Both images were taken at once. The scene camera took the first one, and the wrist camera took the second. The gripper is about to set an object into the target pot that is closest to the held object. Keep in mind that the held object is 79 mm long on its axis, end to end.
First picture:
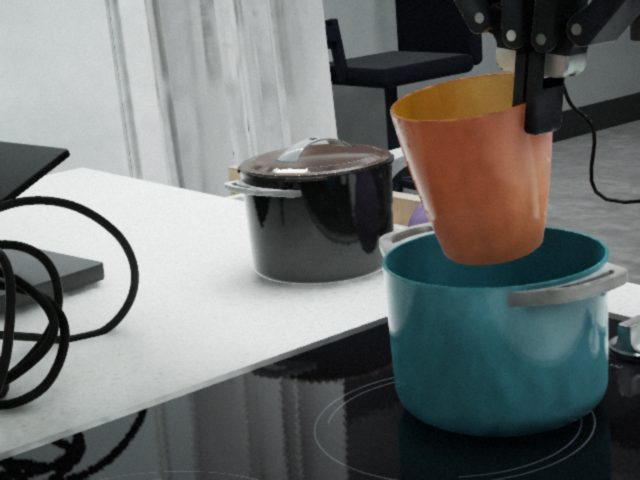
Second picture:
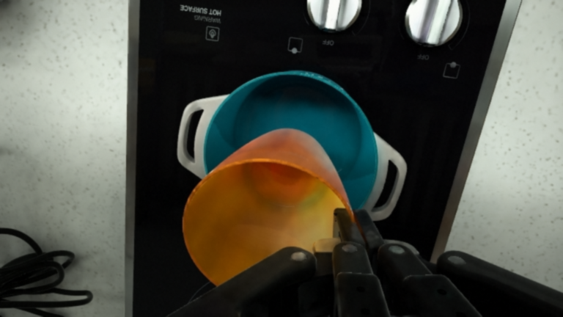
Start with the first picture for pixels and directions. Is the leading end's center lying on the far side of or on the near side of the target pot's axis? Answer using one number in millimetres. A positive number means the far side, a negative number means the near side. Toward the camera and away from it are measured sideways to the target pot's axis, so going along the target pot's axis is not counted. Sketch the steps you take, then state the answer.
The first picture: leading end at (493, 246), target pot at (494, 254)
The second picture: leading end at (288, 164), target pot at (288, 162)
Let g be the gap along the axis, d the offset away from the first picture's camera, and s the offset to the right in the first picture
s ≈ -0.1 mm
In the first picture it looks 4.1 mm out along the axis: 0.96 g + 0.28 d = 4.1
In the second picture it looks 0.4 mm across the axis (right is positive): -0.79 d + 0.62 s = 0.4
Solving: g = 4.4 mm, d = -0.6 mm
Answer: -0.6
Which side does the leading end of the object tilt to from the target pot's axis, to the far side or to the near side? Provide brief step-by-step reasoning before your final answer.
If it were straight, the object would be seen about 74° from end-on
It's seen about 69° from end-on
Its back end leans 74 - 69 = 5° to the near side, so its leading end points to the far side
Answer: far side
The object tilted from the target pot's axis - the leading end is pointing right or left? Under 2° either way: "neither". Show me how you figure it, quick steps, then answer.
Leading end at (493, 246)
50 mm back along its center line: (478, 152)
If it were straight, that would be at (489, 149)
The difference has a component of 10.8 px left
At about 2.05 px/mm, that's 10.8 / 2.05 = 5.3 mm
Its back end leans asin(5.3 / 50) = 6° that way, so its leading end points right
Answer: right
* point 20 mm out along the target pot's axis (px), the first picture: (492, 216)
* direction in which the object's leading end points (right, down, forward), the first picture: [0.20, 0.92, 0.33]
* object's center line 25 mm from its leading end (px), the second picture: (283, 183)
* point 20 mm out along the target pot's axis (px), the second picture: (285, 171)
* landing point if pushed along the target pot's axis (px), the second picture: (288, 162)
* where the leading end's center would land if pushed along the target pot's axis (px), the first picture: (494, 254)
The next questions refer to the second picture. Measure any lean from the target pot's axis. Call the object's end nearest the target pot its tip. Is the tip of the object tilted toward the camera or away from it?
toward
